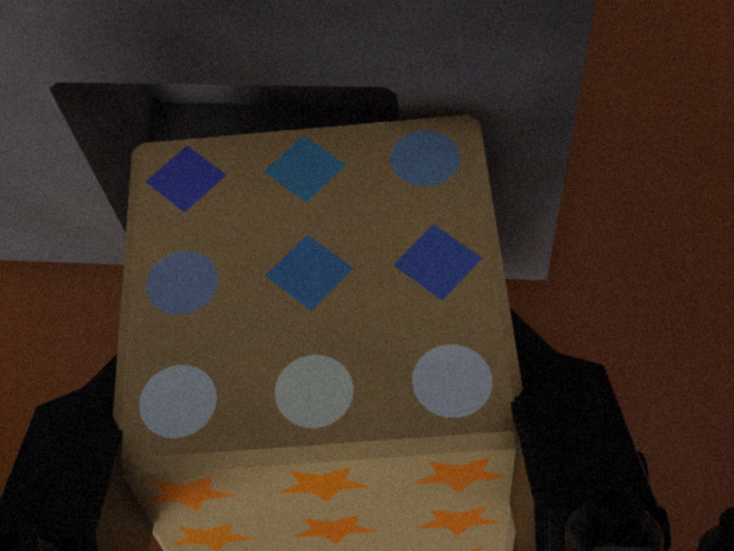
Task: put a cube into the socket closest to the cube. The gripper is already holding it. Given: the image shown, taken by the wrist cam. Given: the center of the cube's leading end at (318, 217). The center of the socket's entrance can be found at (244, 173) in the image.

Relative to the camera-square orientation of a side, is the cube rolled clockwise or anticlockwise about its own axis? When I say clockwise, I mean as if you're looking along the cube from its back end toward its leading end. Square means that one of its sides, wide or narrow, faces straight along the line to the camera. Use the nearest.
Anticlockwise
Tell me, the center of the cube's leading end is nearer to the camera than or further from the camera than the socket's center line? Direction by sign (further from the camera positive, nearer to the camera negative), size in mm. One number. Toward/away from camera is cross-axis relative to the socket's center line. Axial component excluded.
2
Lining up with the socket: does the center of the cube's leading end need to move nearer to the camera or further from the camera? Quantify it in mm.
Nearer, 2 mm
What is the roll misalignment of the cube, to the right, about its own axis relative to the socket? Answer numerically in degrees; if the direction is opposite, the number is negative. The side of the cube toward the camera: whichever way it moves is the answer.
0
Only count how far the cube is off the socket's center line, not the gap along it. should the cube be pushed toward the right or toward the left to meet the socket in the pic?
toward the left
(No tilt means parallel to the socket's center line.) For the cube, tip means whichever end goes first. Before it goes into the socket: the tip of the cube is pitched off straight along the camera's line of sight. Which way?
Away from the lens
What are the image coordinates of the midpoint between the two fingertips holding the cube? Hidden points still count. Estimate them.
(324, 313)
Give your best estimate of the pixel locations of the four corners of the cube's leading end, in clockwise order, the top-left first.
(131, 136), (477, 106), (471, 283), (192, 305)
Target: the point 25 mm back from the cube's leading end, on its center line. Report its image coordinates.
(325, 350)
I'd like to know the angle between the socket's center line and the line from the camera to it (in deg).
61°
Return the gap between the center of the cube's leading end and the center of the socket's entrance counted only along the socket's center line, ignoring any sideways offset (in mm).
5 mm
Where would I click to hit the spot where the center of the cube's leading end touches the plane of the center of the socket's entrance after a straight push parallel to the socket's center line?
(321, 189)
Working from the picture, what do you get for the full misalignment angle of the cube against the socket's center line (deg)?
9°
